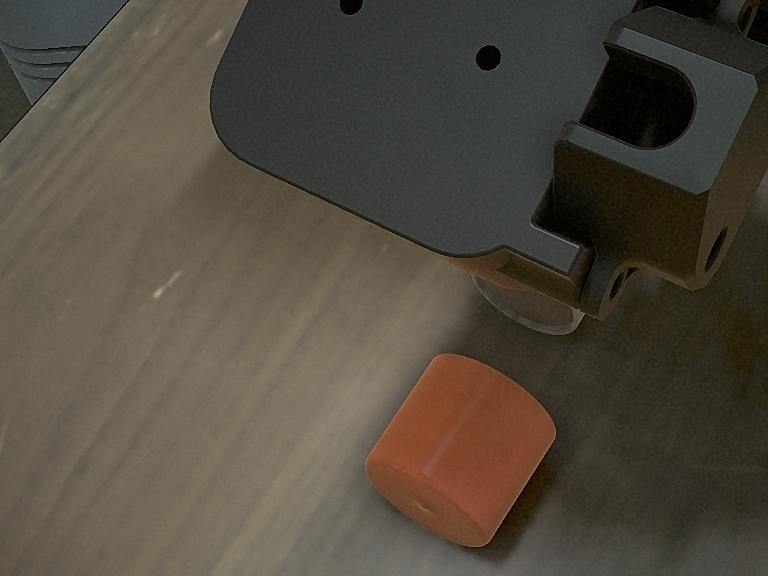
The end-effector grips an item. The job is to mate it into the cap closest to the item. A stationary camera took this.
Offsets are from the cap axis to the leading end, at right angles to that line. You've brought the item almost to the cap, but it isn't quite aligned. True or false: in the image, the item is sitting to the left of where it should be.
True
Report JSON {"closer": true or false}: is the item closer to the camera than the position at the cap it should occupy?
{"closer": false}
